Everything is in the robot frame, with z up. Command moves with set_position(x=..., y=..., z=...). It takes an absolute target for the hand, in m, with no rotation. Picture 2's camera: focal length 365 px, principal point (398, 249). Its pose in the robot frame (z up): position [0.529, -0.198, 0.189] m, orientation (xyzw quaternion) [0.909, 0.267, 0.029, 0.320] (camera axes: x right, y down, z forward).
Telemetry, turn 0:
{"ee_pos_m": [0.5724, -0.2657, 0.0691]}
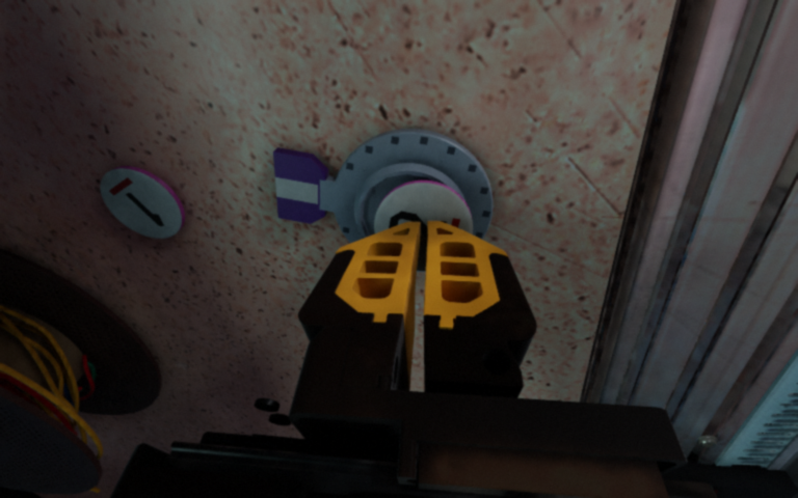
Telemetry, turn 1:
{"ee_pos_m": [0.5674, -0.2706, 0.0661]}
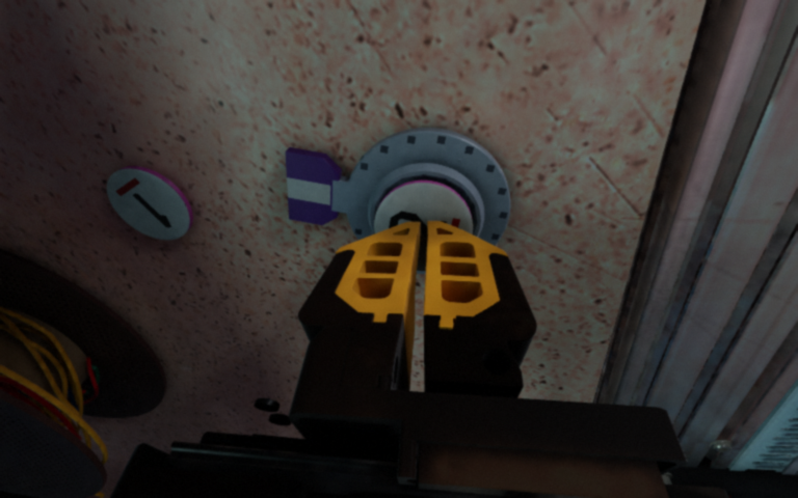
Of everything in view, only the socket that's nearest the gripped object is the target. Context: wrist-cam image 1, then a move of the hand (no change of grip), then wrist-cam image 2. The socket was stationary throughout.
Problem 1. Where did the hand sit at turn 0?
[0.5724, -0.2657, 0.0691]
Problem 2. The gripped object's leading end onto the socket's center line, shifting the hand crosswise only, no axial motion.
set_position(x=0.5679, y=-0.2709, z=0.0661)
